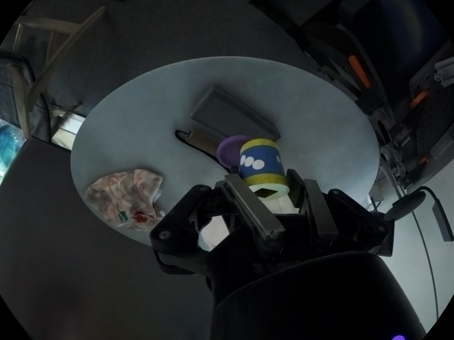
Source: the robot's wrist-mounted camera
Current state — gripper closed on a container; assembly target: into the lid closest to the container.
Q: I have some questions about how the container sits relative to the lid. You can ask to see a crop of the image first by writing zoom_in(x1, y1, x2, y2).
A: zoom_in(180, 50, 330, 200)
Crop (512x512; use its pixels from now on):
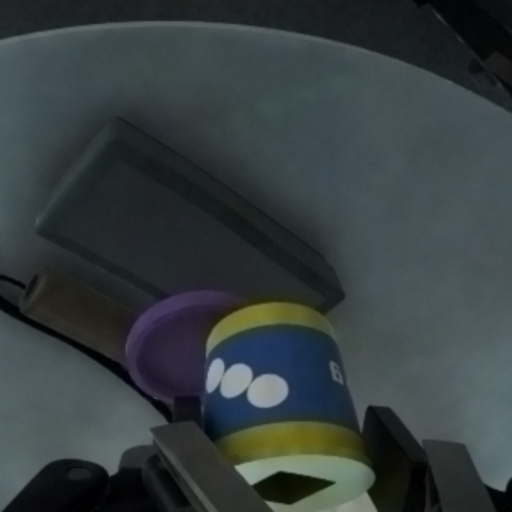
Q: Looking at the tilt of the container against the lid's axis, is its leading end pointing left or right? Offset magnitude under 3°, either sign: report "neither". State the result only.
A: right
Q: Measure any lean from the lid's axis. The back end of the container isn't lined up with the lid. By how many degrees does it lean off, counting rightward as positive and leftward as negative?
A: -4°
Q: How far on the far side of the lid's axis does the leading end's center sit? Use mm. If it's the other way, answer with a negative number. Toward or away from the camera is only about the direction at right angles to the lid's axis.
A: -19.8
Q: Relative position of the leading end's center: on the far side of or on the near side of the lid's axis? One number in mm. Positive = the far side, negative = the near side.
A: -19.8
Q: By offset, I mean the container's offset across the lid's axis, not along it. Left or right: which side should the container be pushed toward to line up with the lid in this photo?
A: left
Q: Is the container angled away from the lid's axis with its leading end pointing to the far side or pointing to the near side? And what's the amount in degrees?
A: near side, 12°
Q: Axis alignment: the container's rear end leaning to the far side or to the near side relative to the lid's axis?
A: far side
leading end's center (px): (269, 339)
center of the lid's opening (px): (201, 359)
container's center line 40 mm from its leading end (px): (282, 464)
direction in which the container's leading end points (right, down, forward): [0.00, -0.89, 0.46]
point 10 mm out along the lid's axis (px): (203, 380)
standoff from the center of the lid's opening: 15.6 mm
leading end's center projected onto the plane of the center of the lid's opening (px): (262, 305)
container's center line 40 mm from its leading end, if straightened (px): (292, 447)
